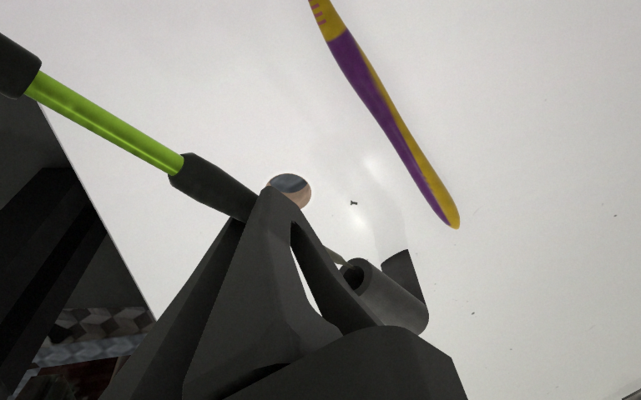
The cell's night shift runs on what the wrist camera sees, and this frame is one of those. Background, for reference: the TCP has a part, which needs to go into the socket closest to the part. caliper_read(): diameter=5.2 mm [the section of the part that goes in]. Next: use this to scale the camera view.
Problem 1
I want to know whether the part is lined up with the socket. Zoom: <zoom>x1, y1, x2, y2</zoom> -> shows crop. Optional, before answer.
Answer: <zoom>300, 220, 400, 320</zoom>
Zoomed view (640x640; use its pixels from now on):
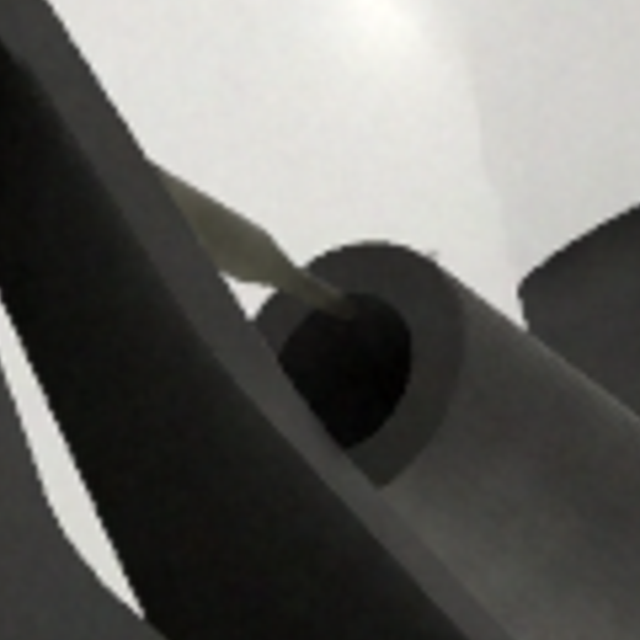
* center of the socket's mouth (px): (340, 372)
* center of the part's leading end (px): (354, 315)
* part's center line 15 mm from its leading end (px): (219, 236)
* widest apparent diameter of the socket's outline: 173 px
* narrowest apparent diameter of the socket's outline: 129 px
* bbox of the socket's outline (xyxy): [270, 293, 412, 454]
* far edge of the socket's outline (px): (289, 335)
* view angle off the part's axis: 37 degrees
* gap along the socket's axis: 2 mm
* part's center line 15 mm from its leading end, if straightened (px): (214, 215)
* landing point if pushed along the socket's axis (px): (370, 326)
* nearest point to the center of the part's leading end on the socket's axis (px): (324, 361)
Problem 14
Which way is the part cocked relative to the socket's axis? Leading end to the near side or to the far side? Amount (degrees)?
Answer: far side, 5 degrees
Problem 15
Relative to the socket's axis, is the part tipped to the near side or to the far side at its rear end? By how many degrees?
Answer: near side, 5 degrees
